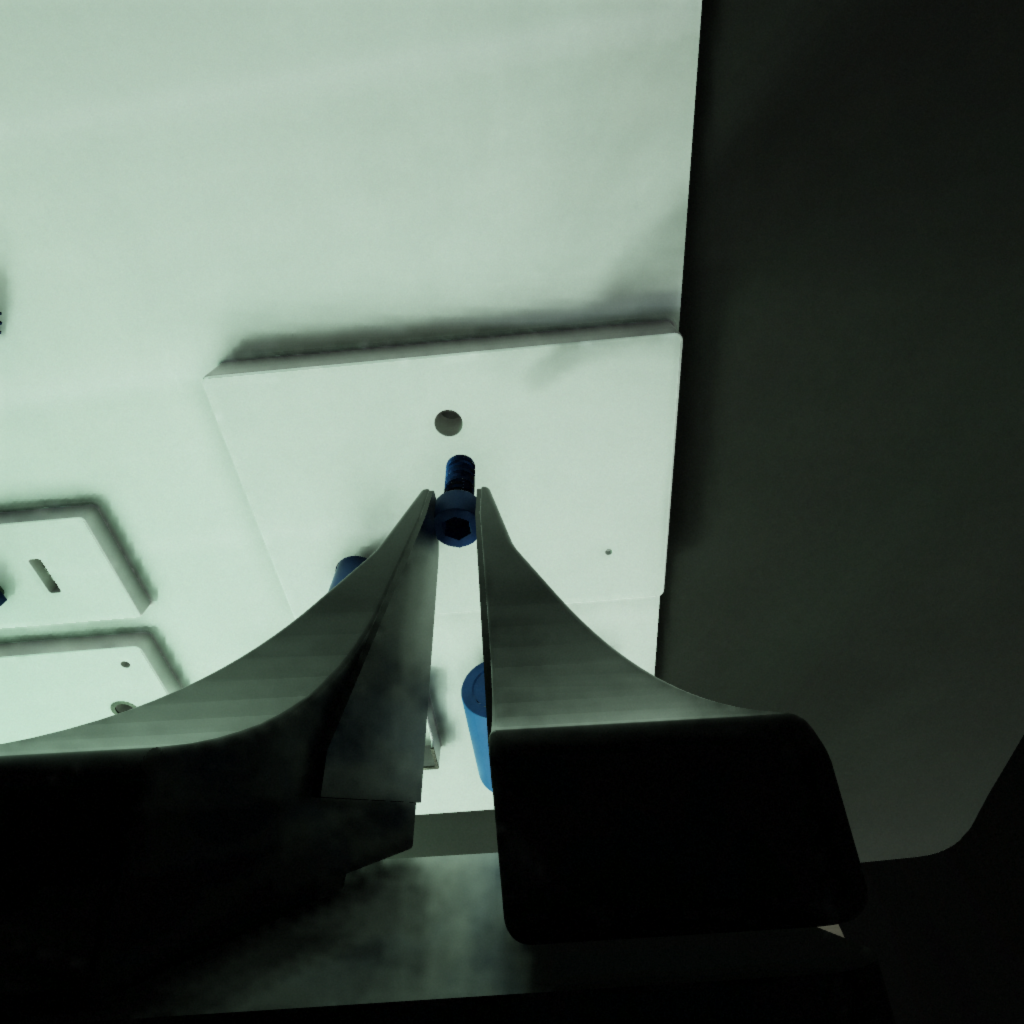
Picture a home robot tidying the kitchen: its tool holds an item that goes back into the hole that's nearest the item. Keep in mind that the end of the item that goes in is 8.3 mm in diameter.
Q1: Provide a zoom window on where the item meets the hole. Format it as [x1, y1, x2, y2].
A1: [350, 370, 520, 540]
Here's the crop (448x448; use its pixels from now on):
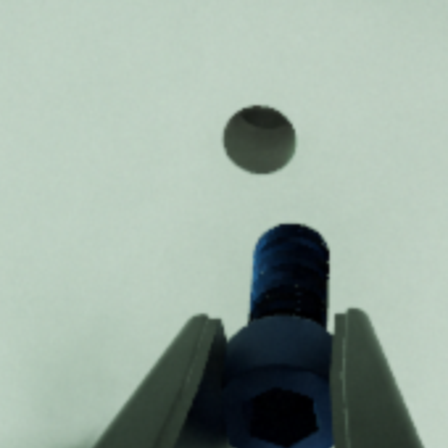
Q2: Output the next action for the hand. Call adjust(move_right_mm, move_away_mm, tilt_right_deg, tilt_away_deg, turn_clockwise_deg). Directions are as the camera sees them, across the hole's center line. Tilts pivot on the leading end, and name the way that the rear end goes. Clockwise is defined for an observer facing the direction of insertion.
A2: adjust(-5.4, 0.0, -1, -5, 0)
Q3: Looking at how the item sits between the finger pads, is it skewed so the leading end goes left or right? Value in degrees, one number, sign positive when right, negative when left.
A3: +1
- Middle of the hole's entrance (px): (260, 140)
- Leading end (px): (291, 252)
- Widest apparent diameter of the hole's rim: 73 px
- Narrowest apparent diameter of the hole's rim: 66 px
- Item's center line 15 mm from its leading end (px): (285, 333)
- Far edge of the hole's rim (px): (255, 173)
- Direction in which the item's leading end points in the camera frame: [-0.03, -0.61, 0.79]
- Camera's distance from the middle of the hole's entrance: 19.1 cm
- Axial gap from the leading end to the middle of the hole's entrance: 27.7 mm
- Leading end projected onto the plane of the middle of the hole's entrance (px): (303, 147)
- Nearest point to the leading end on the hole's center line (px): (242, 244)
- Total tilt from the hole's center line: 5°
